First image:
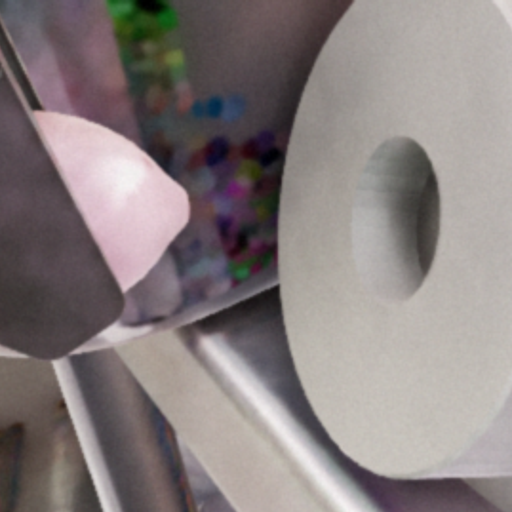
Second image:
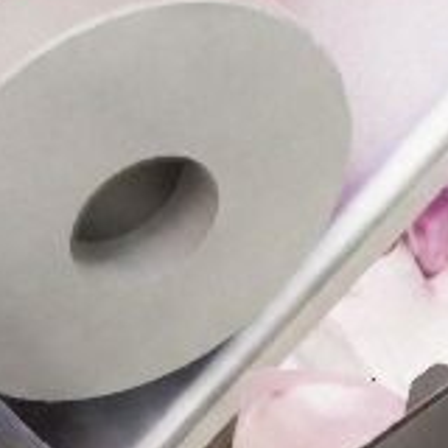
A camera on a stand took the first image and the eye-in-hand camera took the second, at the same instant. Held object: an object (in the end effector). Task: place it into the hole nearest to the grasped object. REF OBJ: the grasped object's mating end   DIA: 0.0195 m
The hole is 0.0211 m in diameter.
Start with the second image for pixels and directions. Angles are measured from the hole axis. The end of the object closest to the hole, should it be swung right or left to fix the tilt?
It should be swung right.
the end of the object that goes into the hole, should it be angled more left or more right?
right
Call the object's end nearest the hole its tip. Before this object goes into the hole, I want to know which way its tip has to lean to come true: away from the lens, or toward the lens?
Away from the lens
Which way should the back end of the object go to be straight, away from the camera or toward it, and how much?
Toward the camera, 8 degrees.
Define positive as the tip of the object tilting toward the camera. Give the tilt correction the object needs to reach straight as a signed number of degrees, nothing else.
-8
